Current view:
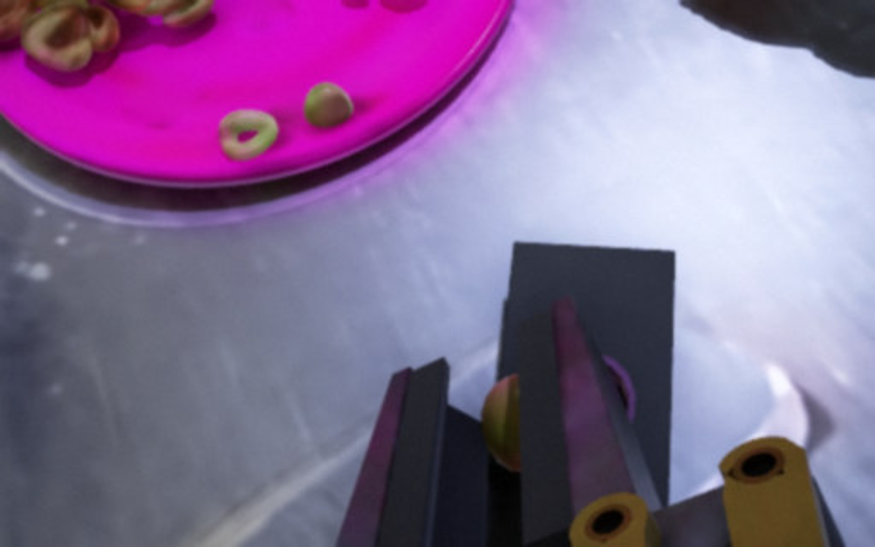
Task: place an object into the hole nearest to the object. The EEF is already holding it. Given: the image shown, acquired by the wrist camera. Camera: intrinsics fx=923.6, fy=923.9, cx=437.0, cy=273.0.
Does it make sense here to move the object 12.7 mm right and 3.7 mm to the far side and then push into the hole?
No. Tilt the object's rear end 5 degrees right and 2 degrees to the far side, pivoting on its bottom. Then make that move, and slide it straight in.
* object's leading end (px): [524, 423]
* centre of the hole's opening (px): [585, 409]
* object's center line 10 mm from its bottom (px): [518, 411]
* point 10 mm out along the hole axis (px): [586, 394]
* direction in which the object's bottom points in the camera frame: [0.21, 0.39, 0.90]
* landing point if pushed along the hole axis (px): [525, 428]
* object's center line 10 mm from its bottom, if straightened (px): [522, 409]
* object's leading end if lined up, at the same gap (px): [585, 404]
